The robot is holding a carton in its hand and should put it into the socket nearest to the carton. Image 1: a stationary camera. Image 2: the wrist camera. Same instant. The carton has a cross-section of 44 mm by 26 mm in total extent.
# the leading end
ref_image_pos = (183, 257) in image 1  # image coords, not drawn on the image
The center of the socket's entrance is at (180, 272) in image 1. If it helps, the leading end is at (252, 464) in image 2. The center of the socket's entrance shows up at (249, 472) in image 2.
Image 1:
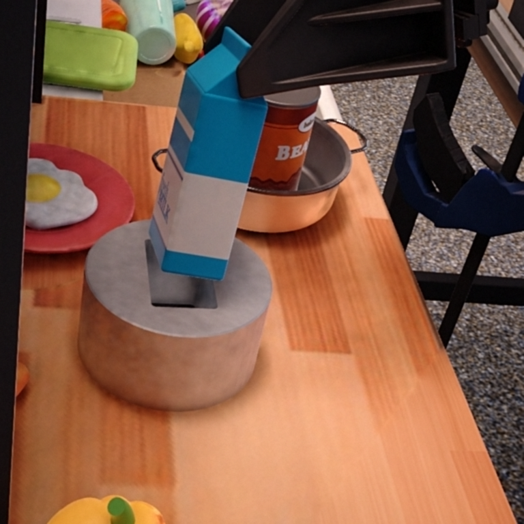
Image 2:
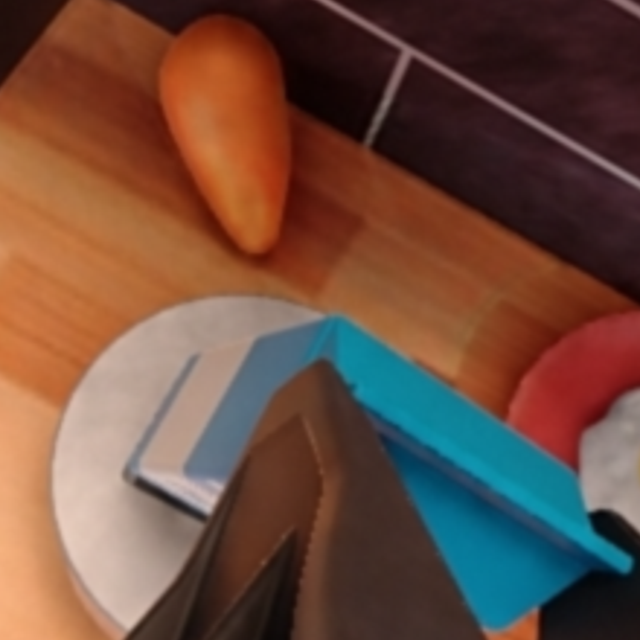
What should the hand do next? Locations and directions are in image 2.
Swing the carton's top 11° to the left and 13° toward the top of the picture, pivoting on its leading end. Then push it straight in.

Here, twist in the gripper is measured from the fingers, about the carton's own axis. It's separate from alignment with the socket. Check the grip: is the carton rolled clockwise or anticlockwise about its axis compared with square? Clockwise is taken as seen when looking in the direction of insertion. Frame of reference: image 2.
Clockwise

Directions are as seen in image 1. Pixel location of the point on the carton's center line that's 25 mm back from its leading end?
(197, 201)

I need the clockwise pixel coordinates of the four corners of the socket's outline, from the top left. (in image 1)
(144, 238), (206, 242), (218, 309), (151, 306)

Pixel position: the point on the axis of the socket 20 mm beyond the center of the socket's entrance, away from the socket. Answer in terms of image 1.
(186, 235)

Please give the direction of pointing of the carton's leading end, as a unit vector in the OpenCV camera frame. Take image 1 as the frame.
[-0.25, 0.91, 0.32]

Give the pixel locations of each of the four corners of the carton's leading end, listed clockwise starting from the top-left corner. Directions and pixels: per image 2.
(191, 350), (370, 462), (311, 574), (123, 467)

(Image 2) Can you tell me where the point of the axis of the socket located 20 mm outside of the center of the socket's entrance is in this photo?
(262, 449)

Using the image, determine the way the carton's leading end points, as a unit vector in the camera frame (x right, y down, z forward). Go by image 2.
[-0.39, 0.05, 0.92]

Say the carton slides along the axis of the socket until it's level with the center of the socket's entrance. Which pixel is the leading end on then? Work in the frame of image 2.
(247, 474)

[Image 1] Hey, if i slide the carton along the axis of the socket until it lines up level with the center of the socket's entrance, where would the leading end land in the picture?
(181, 273)
